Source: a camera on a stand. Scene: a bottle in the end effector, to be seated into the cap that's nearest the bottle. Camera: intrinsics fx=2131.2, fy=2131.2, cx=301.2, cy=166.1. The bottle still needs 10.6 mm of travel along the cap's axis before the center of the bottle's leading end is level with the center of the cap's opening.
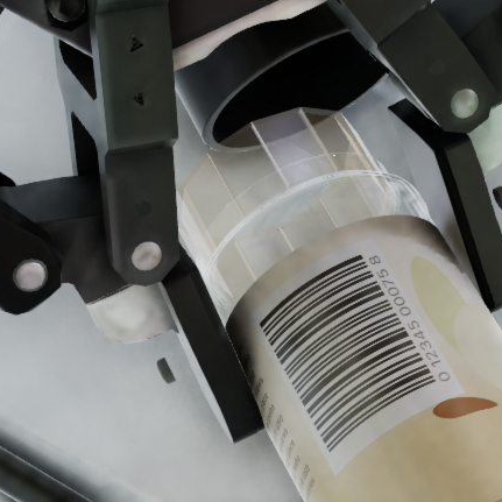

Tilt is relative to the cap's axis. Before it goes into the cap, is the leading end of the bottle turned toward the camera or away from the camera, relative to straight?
away

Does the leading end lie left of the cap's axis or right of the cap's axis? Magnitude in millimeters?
left, 14.7 mm

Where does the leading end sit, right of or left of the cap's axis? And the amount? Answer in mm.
left, 14.7 mm

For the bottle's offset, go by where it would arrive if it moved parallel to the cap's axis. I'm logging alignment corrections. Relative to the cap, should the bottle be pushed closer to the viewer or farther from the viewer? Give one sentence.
It should be pushed closer to the viewer.

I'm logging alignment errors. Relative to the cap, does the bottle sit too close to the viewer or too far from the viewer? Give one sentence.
It sits too far from the viewer.
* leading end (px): (266, 177)
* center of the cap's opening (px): (307, 88)
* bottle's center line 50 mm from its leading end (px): (387, 388)
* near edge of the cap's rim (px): (291, 54)
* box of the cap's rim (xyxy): [212, 27, 402, 147]
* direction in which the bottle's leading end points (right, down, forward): [-0.43, -0.73, 0.52]
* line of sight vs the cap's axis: 70 degrees
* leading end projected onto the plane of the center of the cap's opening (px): (240, 130)
